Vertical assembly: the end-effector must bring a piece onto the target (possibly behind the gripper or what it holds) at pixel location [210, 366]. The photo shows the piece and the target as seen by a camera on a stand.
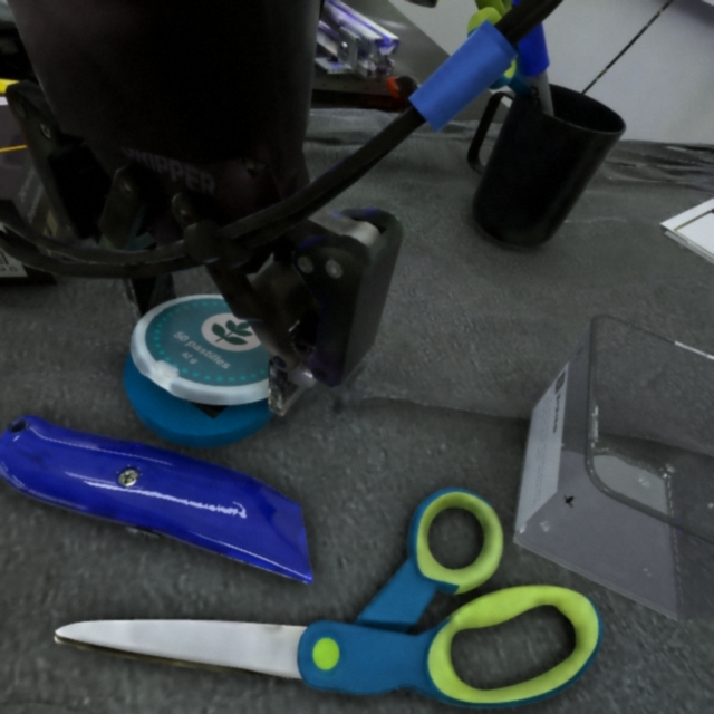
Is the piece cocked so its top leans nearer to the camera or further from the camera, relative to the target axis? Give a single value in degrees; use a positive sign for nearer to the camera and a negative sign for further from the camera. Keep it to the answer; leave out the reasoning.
-10

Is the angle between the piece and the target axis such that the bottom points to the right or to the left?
Left

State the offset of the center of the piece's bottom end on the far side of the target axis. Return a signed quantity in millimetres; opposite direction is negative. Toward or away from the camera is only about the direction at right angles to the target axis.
1

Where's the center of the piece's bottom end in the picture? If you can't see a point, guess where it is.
(221, 346)

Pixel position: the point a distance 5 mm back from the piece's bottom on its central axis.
(222, 338)

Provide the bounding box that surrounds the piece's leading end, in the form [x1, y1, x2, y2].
[131, 300, 301, 405]

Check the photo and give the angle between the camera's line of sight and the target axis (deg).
38°

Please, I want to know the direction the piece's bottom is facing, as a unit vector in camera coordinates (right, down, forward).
[-0.26, 0.76, 0.60]

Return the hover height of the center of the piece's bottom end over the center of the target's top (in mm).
14 mm

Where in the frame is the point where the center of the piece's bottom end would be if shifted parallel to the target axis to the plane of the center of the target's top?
(222, 363)
